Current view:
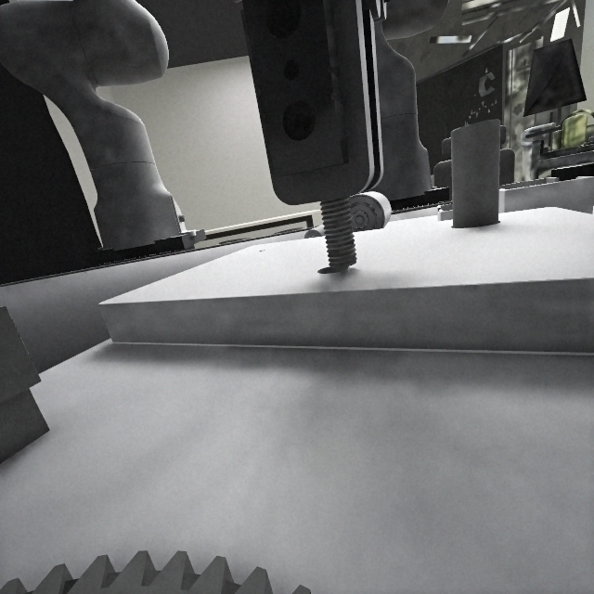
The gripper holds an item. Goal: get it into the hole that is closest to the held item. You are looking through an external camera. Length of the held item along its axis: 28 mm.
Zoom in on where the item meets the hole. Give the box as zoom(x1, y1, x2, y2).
zoom(270, 160, 400, 290)
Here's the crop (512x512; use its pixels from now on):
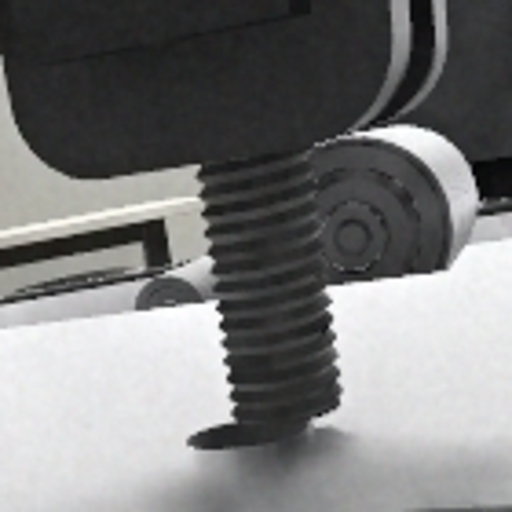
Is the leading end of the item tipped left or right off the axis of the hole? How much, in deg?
0.2 degrees right
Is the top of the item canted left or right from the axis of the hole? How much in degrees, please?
0.2 degrees left
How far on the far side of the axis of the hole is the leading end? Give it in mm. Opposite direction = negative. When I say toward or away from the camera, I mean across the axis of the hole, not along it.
-3
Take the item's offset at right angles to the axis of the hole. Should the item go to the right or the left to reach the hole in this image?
The left
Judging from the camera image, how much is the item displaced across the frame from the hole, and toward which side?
3 mm toward the right
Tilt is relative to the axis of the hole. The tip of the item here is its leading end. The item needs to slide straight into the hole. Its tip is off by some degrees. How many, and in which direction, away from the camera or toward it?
4.3 degrees, away from the camera.
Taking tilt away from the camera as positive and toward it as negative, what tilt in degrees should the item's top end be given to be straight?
+4.3°
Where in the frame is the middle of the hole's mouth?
(246, 431)
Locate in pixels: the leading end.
(287, 409)
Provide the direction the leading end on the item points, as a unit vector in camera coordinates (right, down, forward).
[0.18, 0.92, 0.36]
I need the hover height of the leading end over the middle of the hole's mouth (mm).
2
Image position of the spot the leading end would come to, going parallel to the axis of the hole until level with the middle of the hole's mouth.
(290, 435)
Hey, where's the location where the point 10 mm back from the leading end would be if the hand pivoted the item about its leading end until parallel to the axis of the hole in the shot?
(268, 266)
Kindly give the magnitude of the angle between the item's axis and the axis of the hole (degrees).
4.3
